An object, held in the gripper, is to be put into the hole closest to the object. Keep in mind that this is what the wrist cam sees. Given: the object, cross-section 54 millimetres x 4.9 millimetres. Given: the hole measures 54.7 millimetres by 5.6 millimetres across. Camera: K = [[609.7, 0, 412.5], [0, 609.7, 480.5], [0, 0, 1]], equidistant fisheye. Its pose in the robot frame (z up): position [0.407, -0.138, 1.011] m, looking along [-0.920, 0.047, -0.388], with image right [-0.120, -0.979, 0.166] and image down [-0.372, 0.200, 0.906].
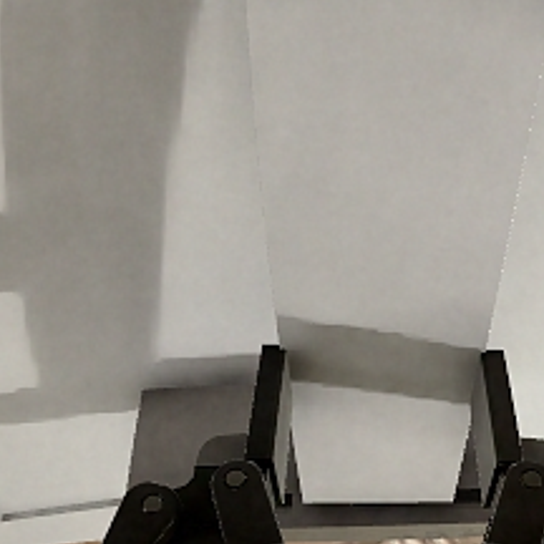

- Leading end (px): (378, 496)
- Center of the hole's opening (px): (425, 497)
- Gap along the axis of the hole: 4.0 mm
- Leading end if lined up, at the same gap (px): (426, 492)
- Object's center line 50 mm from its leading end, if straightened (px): (379, 430)

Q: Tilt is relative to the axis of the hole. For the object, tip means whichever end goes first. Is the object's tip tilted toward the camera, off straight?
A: Yes.

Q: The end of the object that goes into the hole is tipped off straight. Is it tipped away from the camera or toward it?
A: toward

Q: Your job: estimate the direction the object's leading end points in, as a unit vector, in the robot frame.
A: [-0.96, 0.21, 0.17]

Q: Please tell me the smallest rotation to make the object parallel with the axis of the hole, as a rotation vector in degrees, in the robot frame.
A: [-2, -10, 2]

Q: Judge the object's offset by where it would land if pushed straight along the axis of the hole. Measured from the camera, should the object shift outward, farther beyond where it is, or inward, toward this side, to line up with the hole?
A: Outward

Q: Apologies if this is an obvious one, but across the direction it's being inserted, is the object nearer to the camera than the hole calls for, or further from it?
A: nearer

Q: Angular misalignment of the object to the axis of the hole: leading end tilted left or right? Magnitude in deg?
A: Right, 1 deg

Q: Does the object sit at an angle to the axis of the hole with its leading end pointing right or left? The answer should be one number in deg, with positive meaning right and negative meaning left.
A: +1

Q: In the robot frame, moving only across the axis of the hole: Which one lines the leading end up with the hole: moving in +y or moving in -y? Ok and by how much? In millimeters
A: -y, 17.2 mm
